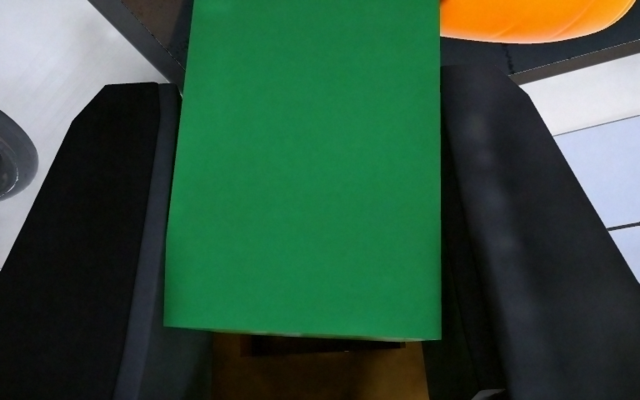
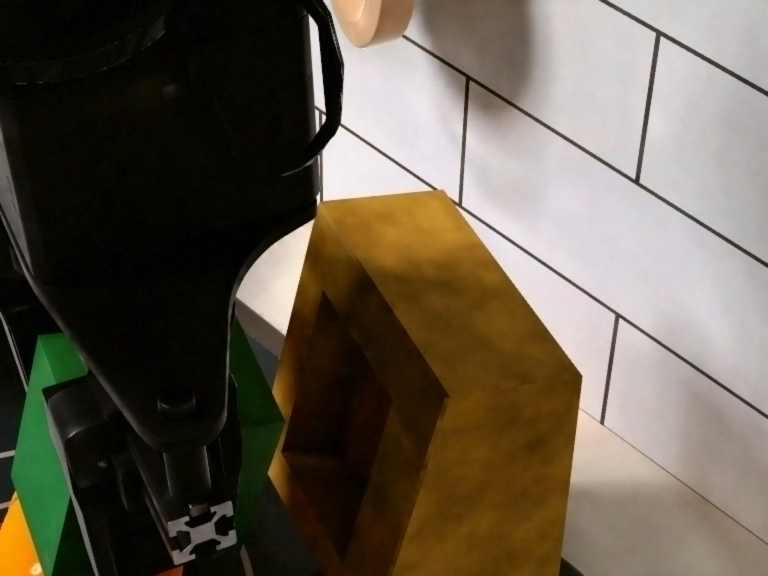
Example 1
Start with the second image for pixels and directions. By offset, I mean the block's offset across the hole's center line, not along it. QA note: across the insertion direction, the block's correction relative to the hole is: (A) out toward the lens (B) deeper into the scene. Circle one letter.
A
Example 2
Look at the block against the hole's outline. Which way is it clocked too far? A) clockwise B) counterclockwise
A
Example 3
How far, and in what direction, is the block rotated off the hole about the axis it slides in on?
5.8 degrees clockwise
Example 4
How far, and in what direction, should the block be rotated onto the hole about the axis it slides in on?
5.8 degrees counterclockwise
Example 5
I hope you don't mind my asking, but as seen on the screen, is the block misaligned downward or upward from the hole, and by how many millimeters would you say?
Upward, 1.4 mm
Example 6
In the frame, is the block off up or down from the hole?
up
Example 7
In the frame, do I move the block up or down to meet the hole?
down
